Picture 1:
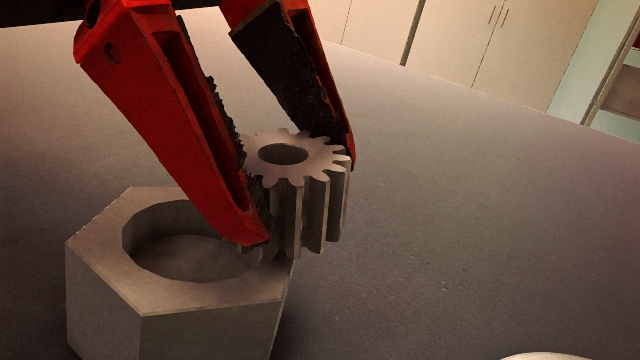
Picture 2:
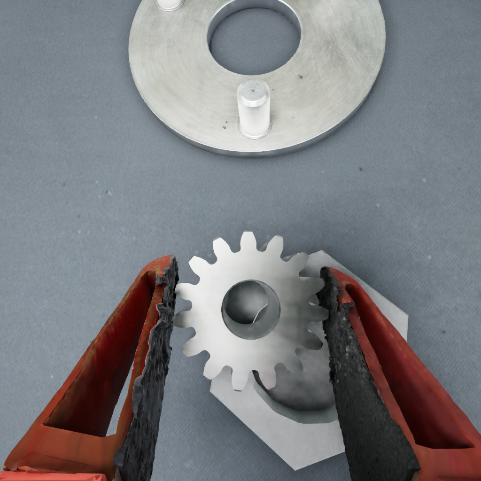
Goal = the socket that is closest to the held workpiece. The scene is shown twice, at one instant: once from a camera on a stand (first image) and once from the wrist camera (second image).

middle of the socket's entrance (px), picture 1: [197, 235]
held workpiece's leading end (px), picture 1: [281, 221]
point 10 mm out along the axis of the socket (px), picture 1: [200, 208]
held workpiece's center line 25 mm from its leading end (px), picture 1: [283, 154]
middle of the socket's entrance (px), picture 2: [309, 353]
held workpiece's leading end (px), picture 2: [245, 301]
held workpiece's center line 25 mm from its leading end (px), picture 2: [251, 309]
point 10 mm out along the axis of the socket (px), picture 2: [313, 356]
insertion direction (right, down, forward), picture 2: [0.07, 0.22, 0.97]
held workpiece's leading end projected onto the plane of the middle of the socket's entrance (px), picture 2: [246, 301]
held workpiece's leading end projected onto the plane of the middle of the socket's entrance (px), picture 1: [278, 231]

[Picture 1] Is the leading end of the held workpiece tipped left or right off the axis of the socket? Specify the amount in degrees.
right, 9 deg

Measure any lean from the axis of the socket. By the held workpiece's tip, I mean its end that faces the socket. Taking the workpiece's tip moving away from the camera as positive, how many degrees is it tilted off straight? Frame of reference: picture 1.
2°

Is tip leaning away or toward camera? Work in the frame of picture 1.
away

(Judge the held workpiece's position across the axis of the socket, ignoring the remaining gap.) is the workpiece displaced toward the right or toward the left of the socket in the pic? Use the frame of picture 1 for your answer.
toward the right

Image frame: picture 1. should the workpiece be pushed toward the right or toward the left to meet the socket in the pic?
toward the left

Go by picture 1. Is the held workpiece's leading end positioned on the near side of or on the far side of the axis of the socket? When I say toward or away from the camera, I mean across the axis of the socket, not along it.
far side
